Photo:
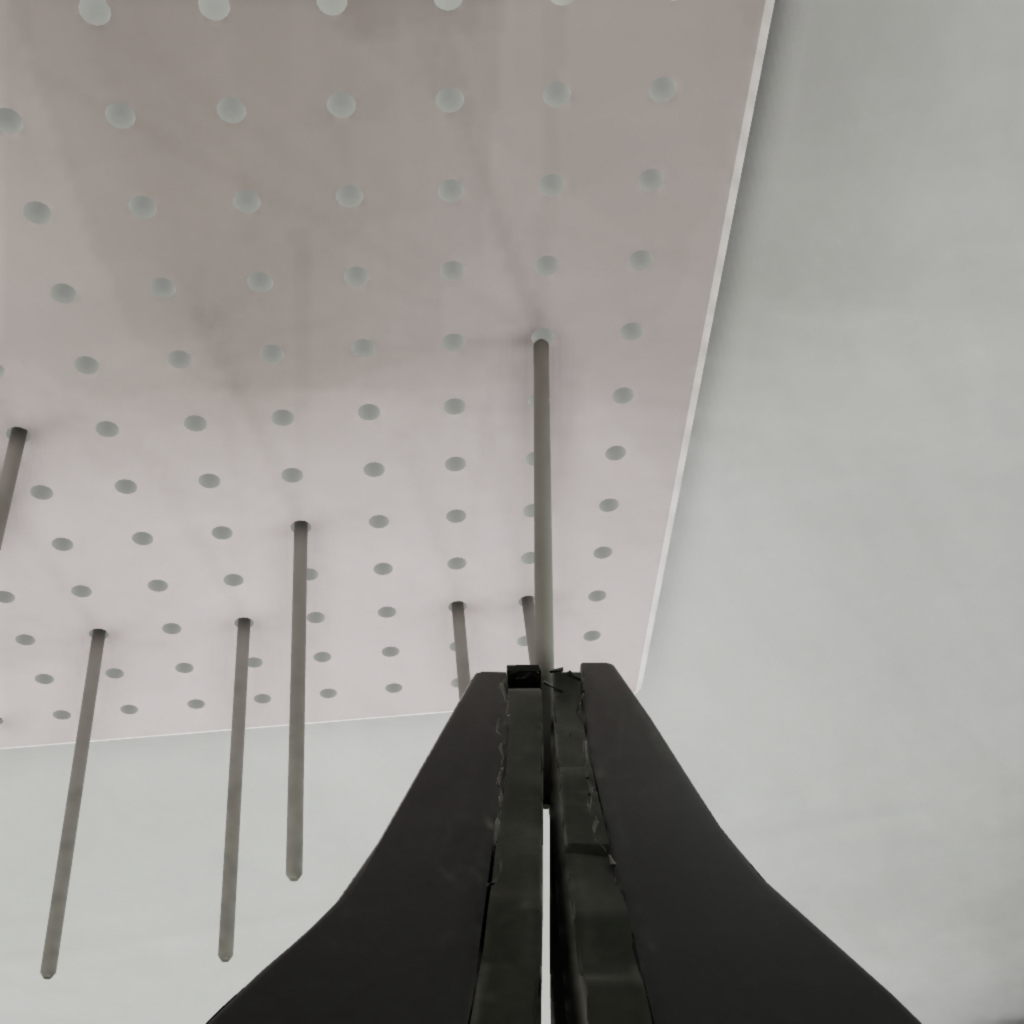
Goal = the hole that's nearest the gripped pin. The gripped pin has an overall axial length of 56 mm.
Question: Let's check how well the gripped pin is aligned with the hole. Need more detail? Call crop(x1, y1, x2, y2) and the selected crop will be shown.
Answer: crop(440, 250, 700, 510)
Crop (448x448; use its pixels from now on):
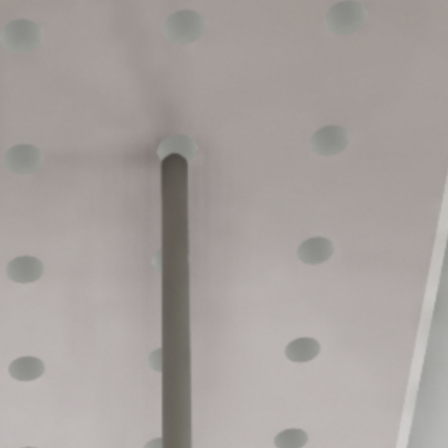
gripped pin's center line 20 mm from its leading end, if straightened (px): [213, 387]
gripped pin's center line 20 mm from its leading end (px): [176, 391]
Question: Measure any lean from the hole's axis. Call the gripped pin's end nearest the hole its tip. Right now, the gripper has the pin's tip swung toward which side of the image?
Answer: Right
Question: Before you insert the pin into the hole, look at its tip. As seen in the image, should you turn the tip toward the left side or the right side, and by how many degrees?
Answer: The left side, 6.2 degrees
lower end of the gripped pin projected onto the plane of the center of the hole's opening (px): [172, 149]
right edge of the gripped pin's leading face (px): [187, 156]
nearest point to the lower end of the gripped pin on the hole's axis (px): [178, 158]
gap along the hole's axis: 0.8 mm
